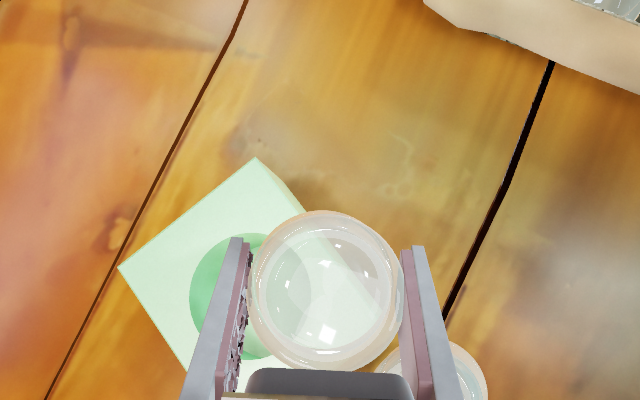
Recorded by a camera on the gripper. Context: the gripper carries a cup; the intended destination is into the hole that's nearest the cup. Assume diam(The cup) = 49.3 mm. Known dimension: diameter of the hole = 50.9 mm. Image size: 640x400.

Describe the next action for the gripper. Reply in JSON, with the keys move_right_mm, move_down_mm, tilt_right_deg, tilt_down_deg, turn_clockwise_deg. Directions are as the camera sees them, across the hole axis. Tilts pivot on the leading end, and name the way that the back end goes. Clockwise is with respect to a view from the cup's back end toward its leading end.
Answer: {"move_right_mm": -36.7, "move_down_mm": 2.2, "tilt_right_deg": -11, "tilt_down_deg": -8, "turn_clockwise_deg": 0}
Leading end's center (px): [322, 281]
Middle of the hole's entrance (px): [249, 295]
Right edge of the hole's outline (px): [311, 294]
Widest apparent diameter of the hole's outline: 128 px
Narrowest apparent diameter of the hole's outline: 121 px
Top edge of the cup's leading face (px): [322, 210]
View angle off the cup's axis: 3.1 deg
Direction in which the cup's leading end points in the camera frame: [-0.01, 0.06, 1.00]
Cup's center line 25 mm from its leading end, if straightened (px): [307, 275]
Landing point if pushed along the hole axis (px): [339, 288]
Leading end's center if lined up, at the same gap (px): [220, 289]
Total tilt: 13.8 deg
